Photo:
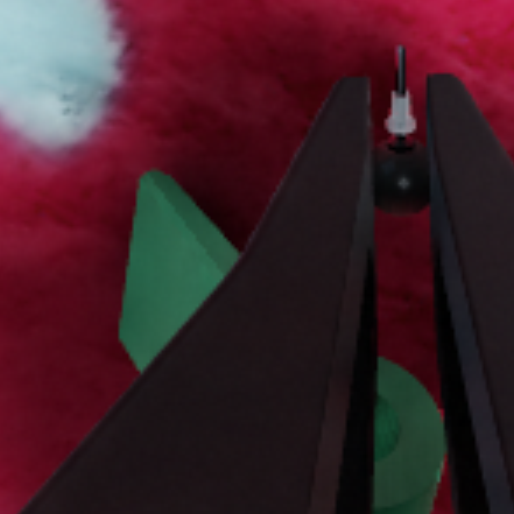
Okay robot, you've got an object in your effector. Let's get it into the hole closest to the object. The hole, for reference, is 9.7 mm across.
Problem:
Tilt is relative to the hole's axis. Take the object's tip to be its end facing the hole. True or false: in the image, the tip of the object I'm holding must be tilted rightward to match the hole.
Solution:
False

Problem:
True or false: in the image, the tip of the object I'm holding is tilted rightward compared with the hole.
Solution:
True
